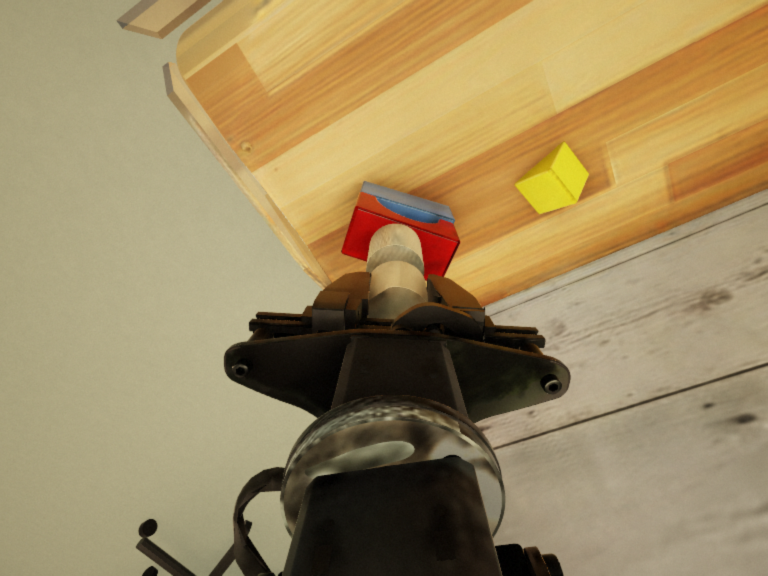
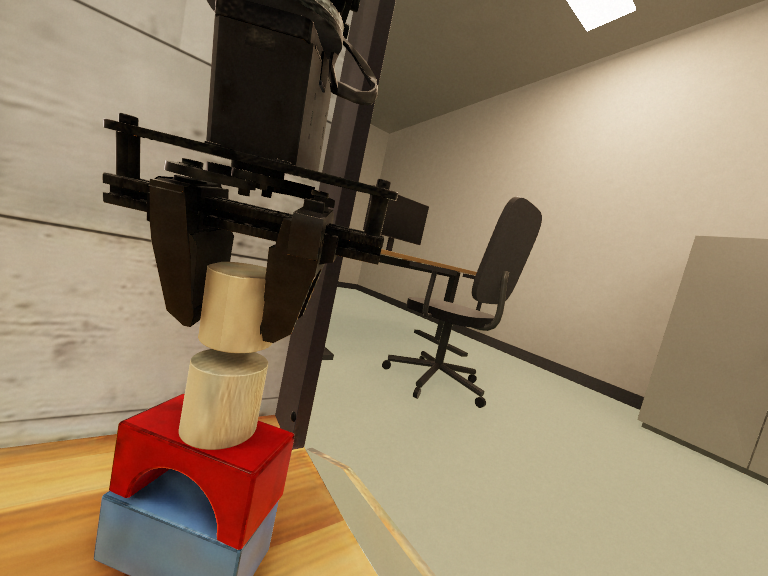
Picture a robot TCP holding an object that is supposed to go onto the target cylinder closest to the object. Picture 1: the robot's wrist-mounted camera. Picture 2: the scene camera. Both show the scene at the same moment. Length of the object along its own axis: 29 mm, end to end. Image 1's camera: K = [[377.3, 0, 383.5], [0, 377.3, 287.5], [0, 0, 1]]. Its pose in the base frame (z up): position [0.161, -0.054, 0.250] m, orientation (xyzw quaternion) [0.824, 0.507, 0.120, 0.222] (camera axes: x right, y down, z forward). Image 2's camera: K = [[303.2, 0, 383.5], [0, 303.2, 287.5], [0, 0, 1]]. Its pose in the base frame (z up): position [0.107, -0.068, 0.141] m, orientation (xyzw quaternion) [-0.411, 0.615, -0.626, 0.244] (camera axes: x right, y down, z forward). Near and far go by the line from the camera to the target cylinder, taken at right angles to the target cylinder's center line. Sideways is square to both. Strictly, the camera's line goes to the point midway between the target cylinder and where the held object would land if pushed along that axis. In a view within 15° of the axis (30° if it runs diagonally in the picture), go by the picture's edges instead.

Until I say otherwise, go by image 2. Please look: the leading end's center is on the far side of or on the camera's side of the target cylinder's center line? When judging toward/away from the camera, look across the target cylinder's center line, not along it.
far side
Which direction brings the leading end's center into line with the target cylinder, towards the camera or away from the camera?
towards
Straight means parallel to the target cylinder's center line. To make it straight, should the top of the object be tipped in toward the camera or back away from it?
It should be tipped 5 degrees back away from the camera.
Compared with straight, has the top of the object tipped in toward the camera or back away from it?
It has tipped 5 degrees in toward the camera.
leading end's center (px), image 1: x=396, y=288
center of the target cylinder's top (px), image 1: x=395, y=272
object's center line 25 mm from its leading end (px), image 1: x=395, y=313
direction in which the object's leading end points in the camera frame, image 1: [0.03, -0.41, 0.91]
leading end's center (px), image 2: x=237, y=338
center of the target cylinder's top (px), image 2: x=231, y=359
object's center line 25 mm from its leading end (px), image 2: x=246, y=280
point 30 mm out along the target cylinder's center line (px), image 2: x=244, y=287
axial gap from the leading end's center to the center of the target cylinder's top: 7.3 mm
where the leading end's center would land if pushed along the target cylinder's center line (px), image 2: x=234, y=355
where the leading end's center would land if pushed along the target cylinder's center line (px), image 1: x=396, y=281
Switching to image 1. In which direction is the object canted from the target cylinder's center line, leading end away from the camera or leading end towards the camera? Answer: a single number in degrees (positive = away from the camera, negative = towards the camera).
+5
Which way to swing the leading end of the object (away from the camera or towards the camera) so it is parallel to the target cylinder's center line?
towards
